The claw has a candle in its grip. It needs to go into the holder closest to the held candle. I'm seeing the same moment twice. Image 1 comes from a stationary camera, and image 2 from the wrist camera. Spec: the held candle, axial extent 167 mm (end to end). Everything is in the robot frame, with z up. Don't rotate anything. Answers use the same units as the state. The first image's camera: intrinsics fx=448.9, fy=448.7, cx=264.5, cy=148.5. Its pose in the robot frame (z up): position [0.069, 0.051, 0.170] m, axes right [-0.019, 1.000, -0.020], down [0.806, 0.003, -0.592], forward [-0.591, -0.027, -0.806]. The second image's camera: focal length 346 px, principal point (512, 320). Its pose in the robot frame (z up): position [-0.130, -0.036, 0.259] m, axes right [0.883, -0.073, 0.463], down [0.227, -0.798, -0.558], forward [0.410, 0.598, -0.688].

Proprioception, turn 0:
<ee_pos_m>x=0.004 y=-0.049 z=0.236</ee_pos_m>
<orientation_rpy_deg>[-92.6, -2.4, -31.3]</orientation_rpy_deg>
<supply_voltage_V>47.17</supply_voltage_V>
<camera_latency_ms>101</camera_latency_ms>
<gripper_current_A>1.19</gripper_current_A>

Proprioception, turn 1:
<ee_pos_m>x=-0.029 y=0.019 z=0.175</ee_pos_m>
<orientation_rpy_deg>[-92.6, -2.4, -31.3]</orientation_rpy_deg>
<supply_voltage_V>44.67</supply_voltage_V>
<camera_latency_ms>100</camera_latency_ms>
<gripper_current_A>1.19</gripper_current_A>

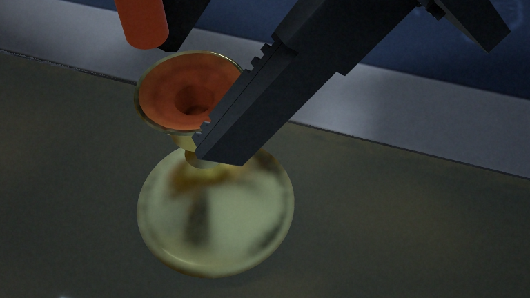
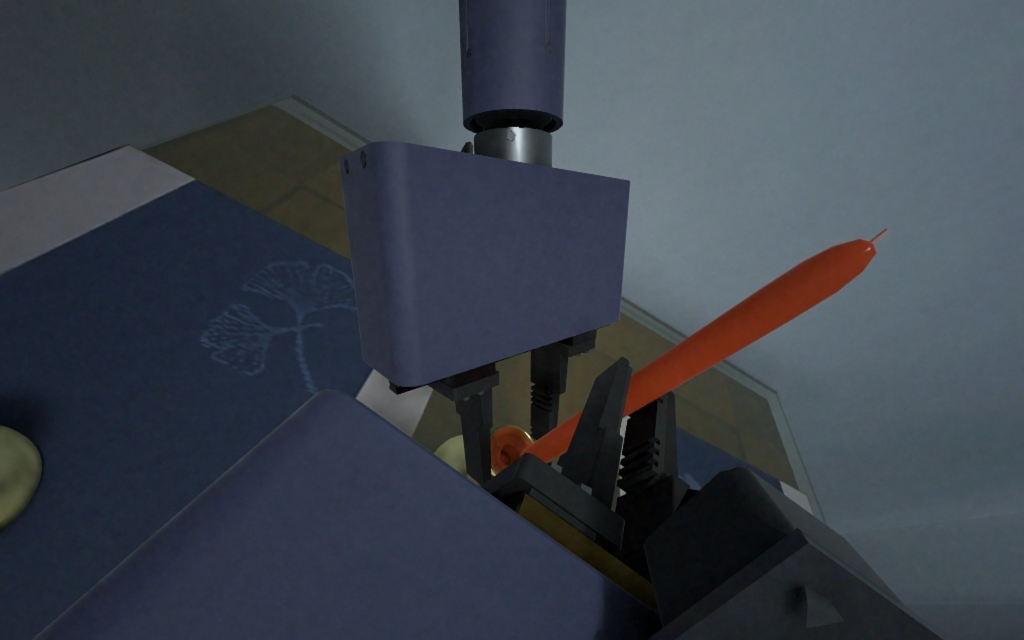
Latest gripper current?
1.19 A

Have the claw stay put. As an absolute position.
x=-0.029 y=0.019 z=0.175

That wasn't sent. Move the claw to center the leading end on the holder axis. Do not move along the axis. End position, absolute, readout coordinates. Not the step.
x=-0.028 y=0.028 z=0.175
